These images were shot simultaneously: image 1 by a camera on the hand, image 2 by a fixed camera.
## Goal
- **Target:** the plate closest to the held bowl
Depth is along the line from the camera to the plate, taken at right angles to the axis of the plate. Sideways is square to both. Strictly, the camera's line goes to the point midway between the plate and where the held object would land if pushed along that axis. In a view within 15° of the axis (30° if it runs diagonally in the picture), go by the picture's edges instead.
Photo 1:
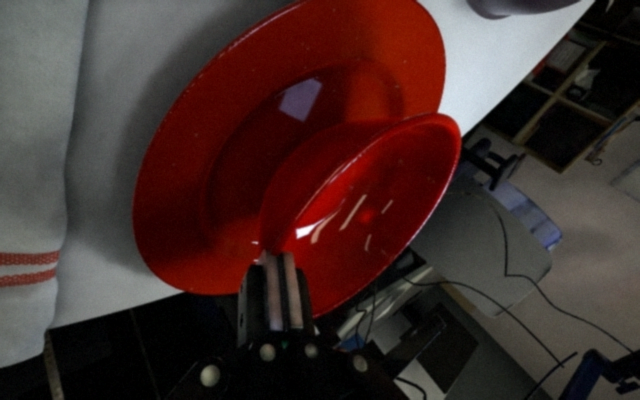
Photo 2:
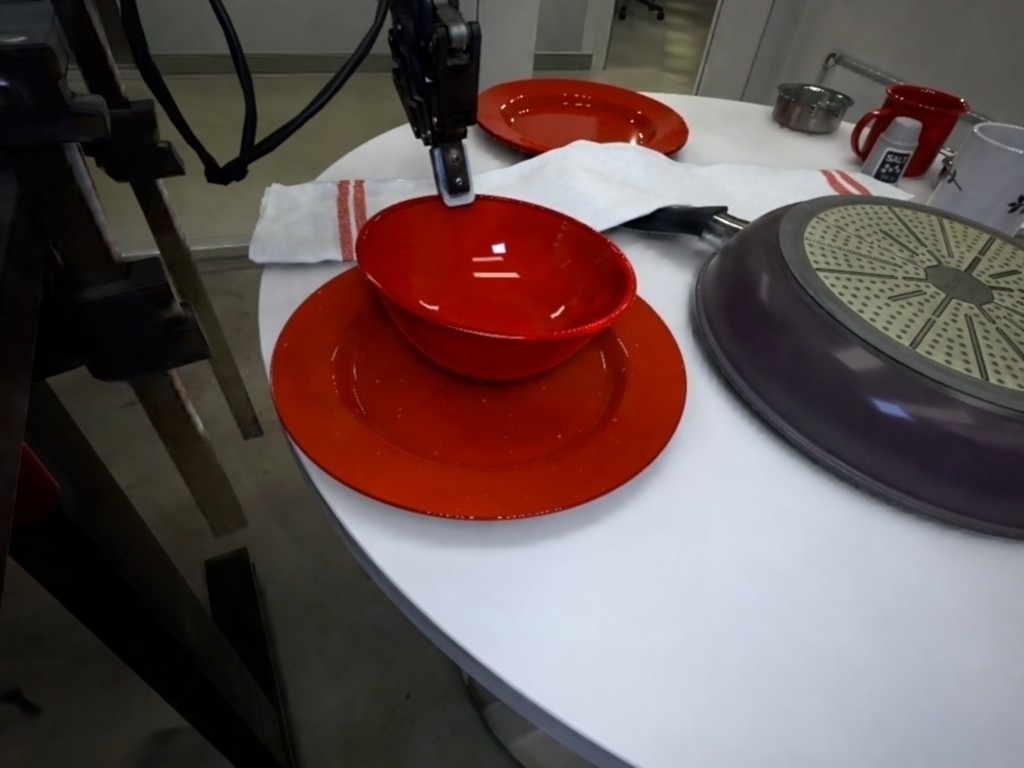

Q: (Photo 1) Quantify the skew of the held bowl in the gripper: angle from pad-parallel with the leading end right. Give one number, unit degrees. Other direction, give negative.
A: -25
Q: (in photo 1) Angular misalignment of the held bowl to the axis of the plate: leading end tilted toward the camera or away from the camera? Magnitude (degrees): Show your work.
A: If it were straight, the held bowl would be seen about 60° from end-on
It's seen about 56° from end-on
Its back end leans 60 - 56 = 4° toward the camera, so its leading end points away from the camera
Answer: Away, 4°
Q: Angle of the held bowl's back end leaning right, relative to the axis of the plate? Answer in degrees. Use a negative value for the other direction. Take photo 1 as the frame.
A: 4
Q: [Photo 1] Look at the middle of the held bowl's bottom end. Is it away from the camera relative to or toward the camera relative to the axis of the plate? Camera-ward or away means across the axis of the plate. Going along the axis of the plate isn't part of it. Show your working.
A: Photo 1: leading end at (320, 186), plate at (320, 187)
Photo 2: leading end at (487, 330), plate at (482, 345)
Let g be the gap along the axis, d the offset away from photo 1's camera, and s the offset to the right in photo 1
s ≈ 0.2 mm
In photo 1 it looks -0.8 mm out along the axis: 0.87 g + 0.5 d = -0.8
In photo 2 it looks 9.9 mm out along the axis: 0.77 g - 0.62 d - 0.15 s = 9.9
Solving: g = 4.8 mm, d = -10.0 mm
Answer: Toward
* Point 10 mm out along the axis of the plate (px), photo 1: (328, 195)
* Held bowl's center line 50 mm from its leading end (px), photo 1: (367, 229)
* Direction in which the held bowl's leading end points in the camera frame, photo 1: [-0.61, -0.59, 0.53]
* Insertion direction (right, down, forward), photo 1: [-0.58, -0.66, 0.47]
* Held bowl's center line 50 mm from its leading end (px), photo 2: (498, 261)
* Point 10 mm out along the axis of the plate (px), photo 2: (483, 333)
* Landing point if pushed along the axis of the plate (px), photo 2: (486, 336)
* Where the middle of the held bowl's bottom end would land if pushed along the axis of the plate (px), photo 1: (316, 182)
